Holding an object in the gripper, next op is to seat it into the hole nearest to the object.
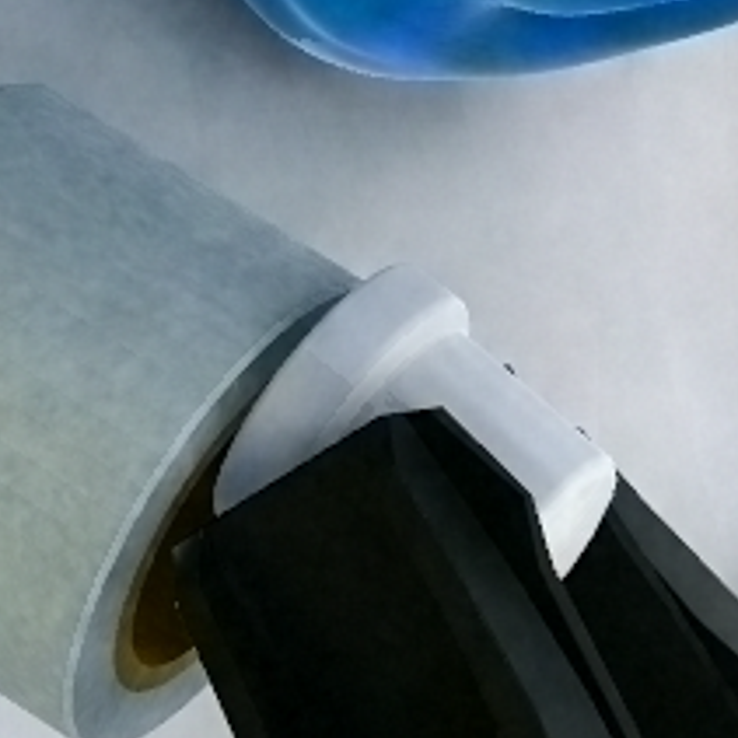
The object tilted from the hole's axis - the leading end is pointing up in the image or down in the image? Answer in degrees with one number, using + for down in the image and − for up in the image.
-5
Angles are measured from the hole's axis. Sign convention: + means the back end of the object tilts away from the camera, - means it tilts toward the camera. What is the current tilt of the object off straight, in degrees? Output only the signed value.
+3
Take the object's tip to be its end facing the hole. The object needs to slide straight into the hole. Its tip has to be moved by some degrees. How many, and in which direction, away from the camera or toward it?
3 degrees, away from the camera.
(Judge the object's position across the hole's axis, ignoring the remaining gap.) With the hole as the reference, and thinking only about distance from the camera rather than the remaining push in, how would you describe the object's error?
Closer to the camera than the target
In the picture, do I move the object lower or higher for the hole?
Move it lower in the picture.
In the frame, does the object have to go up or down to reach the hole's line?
It has to go down in the frame.
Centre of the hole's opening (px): (234, 521)
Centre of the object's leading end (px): (313, 389)
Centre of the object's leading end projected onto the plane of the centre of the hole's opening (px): (293, 377)
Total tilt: 6 degrees
